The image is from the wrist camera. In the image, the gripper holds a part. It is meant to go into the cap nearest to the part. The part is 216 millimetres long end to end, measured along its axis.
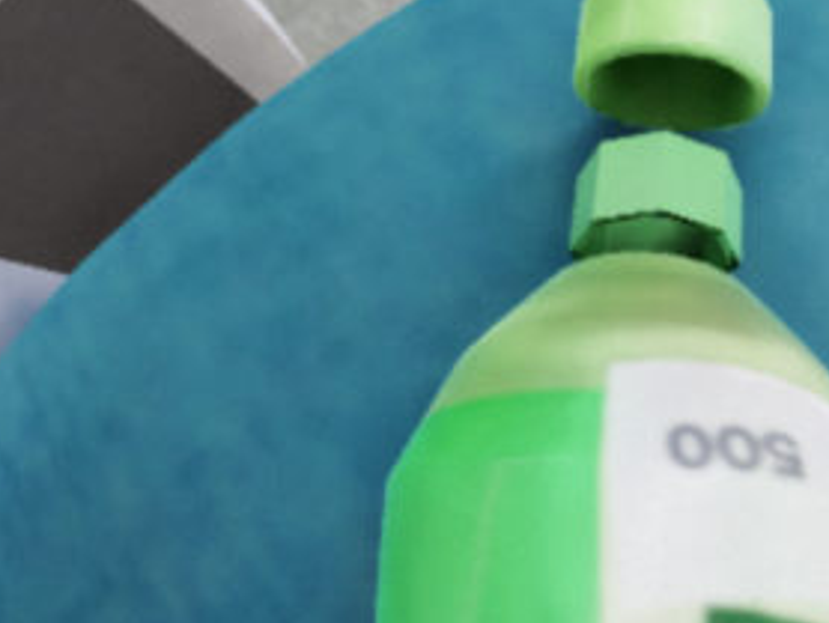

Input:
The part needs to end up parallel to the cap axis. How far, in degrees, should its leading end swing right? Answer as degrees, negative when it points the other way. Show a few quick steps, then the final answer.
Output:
Leading end at (659, 181)
50 mm back along its center line: (637, 490)
If it were straight, that would be at (630, 495)
The difference has a component of 6.4 px right
At about 6.96 px/mm, that's 6.4 / 6.96 = 0.9 mm
Its rear end leans asin(0.9 / 50) = 1° that way, so its leading end points left
Answer: 1
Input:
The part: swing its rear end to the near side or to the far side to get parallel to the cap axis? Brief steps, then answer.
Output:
If it were straight, the part would be seen about 69° from end-on
It's seen about 54° from end-on
Its rear end leans 69 - 54 = 15° to the near side, so its leading end points to the far side
Answer: far side
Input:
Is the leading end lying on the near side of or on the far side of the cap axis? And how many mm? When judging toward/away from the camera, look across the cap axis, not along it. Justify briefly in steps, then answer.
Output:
Leading end at (659, 181), cap at (671, 94)
Gap along the axis ≈ 13.1 mm
Pushed straight in, it lands at (666, 109)
Its miss has a component of 15.4 px to the far side
Scale that way ≈ 2.72 px/mm
Offset = 15.4 / 2.72 = 5.7 mm
Answer: 5.7 mm to the far side
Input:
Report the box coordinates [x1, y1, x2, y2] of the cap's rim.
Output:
[583, 51, 759, 130]
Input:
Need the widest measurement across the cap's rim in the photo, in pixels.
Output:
176
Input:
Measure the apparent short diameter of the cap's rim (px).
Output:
77
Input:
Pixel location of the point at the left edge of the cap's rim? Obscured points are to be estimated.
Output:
(583, 88)
